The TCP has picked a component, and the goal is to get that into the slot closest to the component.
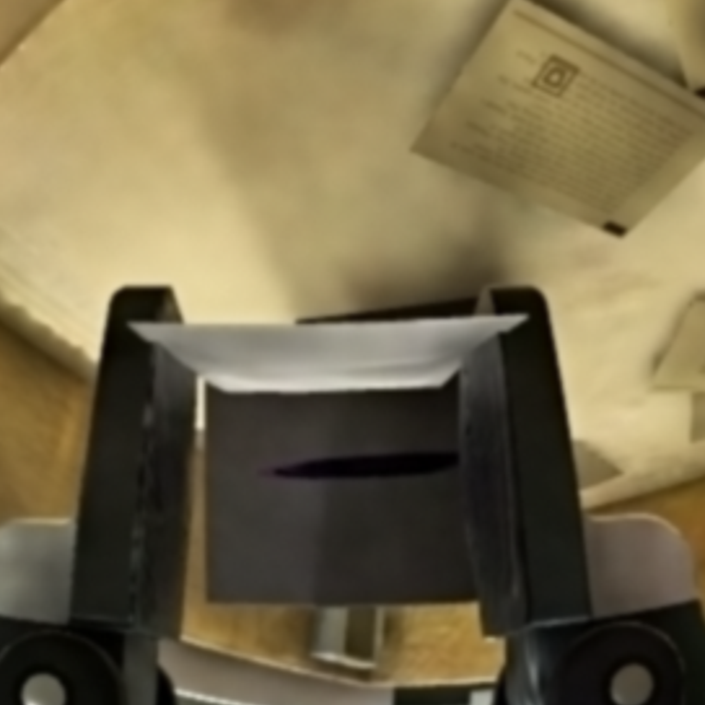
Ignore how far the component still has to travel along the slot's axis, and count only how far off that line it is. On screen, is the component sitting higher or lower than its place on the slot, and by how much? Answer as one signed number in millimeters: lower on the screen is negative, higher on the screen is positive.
+10.3 mm
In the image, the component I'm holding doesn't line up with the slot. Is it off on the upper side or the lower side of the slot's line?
upper
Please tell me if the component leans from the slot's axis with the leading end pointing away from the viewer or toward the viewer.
away
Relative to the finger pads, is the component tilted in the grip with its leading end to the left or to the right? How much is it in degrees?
right, 3°
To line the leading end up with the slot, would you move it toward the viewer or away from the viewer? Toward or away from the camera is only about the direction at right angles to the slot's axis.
toward
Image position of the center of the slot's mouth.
(370, 465)
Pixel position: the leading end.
(335, 389)
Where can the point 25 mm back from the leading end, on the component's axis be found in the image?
(330, 371)
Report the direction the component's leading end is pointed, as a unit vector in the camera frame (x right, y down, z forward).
[0.05, 0.31, 0.95]
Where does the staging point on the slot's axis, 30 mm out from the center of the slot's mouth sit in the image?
(319, 452)
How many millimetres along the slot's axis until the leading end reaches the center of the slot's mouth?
Hard to tell when looking along the axis: probably 7 to 20 mm. A look from the side would settle it.
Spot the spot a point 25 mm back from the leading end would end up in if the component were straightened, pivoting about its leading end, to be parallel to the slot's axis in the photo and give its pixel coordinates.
(284, 358)
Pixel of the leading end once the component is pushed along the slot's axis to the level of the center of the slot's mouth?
(350, 398)
